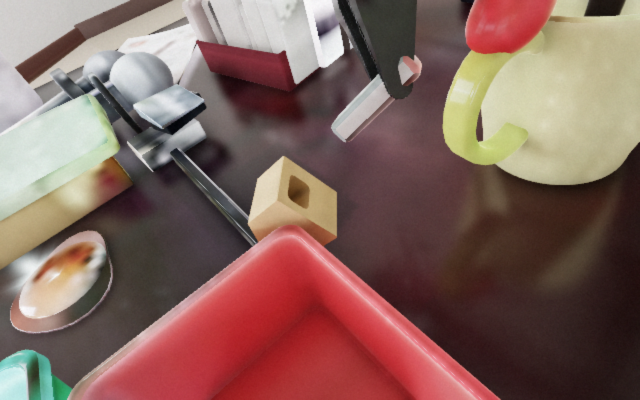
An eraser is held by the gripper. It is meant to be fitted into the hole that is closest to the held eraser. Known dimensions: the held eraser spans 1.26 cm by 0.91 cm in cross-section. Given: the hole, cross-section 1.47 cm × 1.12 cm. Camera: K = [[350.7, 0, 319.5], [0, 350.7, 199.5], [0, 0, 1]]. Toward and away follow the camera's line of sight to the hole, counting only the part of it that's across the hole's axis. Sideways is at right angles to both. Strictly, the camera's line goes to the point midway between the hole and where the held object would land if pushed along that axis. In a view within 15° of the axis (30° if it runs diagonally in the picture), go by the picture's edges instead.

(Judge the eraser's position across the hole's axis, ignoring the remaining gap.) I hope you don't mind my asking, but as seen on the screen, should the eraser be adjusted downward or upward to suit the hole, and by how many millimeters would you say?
Downward, 8.1 mm

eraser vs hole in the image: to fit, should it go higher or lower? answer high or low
low

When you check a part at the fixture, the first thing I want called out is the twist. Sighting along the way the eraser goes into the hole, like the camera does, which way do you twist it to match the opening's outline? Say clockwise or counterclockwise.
counterclockwise

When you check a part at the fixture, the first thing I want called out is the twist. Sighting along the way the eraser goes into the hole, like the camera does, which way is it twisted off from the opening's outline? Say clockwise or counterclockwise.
clockwise

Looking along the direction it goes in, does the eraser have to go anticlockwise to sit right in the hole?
Yes

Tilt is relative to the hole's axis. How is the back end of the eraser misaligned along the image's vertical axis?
Tilted up

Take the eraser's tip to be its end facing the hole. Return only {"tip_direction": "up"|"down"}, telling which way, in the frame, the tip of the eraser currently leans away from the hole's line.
{"tip_direction": "down"}
